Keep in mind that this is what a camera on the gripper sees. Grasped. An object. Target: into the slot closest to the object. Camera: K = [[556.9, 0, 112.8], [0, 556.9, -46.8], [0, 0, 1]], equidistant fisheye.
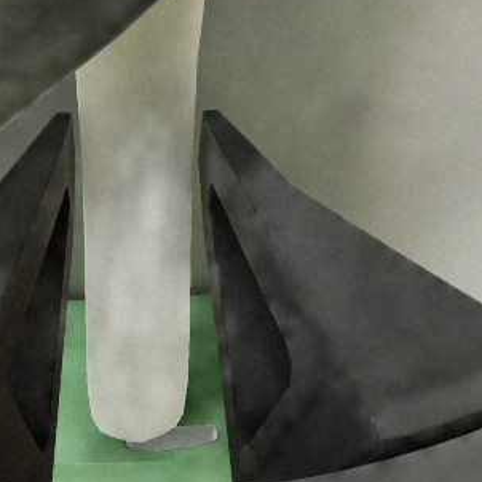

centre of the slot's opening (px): (171, 437)
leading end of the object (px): (137, 431)
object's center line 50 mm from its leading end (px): (138, 327)
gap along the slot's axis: 3.4 mm
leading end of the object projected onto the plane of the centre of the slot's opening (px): (137, 437)
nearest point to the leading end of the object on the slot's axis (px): (172, 432)

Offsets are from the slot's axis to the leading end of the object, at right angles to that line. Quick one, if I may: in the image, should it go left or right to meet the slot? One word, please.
right

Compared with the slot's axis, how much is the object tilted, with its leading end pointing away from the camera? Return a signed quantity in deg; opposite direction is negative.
-1

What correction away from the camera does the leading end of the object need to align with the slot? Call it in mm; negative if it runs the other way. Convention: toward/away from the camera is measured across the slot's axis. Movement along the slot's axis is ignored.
-0.1

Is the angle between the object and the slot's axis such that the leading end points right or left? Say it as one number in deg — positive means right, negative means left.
0
